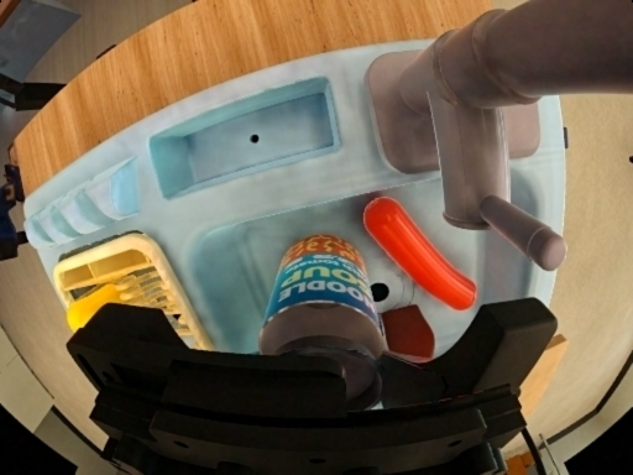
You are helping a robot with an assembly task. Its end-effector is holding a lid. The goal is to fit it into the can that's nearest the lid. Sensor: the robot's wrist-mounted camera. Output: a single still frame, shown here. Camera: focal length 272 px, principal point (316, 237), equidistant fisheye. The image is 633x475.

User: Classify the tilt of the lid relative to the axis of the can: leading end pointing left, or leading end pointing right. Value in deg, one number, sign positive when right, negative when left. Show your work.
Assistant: Leading end at (321, 375)
10 mm back along its center line: (322, 389)
If it were straight, that would be at (321, 389)
The difference has a component of 0.5 px right
At about 2.01 px/mm, that's 0.5 / 2.01 = 0.2 mm
Its tail end leans asin(0.2 / 10) = 1° that way, so its leading end points left
So: -1
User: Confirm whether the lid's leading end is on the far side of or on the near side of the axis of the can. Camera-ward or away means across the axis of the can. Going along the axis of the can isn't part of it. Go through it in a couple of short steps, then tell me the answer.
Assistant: Leading end at (321, 375), can at (320, 351)
Gap along the axis ≈ 1.3 mm
Pushed straight in, it lands at (321, 373)
Its miss has a component of 22.1 px to the far side
Scale that way ≈ 1.28 px/mm
Offset = 22.1 / 1.28 = 17.3 mm
So: Far side
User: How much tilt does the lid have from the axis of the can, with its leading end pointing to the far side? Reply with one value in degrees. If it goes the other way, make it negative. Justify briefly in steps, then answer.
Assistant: Leading end at (321, 375)
10 mm back along its center line: (322, 389)
If it were straight, that would be at (321, 389)
The difference has a component of 0.1 px to the far side
At about 1.14 px/mm, that's 0.1 / 1.14 = 0.1 mm
Its tail end leans asin(0.1 / 10) = 1° that way, so its leading end points to the near side
So: -1
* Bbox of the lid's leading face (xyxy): [265, 335, 377, 404]
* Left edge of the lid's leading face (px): (266, 373)
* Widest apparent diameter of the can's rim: 121 px
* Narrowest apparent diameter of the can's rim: 85 px
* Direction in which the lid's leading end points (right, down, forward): [0.00, -0.37, 0.93]
